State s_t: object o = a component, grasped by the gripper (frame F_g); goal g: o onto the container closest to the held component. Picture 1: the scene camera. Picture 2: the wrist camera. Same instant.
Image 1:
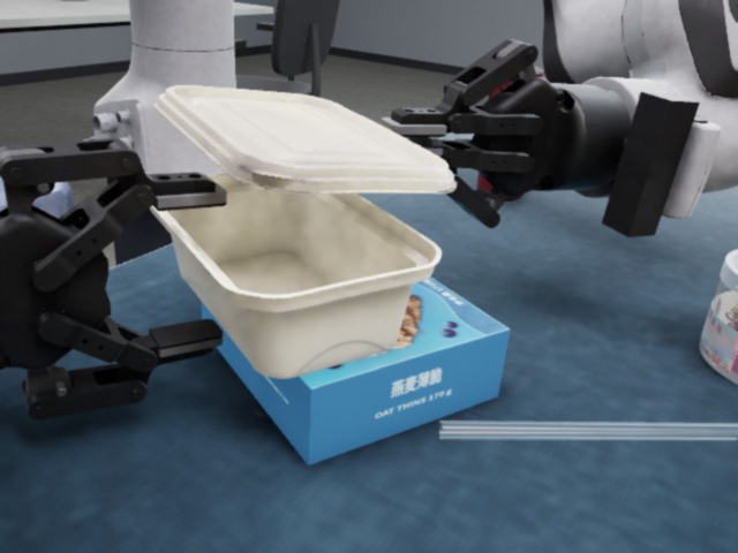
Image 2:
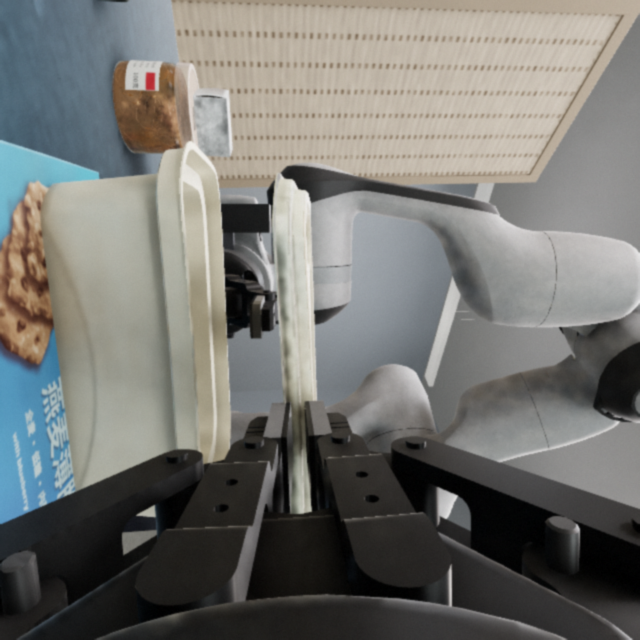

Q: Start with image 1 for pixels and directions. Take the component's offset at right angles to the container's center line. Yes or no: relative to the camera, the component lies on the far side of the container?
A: Yes

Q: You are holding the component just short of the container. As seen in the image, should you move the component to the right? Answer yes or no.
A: No

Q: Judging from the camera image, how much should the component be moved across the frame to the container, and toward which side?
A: 7 mm toward the left

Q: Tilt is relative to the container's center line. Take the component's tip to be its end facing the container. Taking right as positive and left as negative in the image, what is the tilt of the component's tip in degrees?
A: -6°

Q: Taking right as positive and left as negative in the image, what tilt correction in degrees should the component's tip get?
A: 6°

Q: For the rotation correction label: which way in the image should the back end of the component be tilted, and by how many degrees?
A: Left, 6°
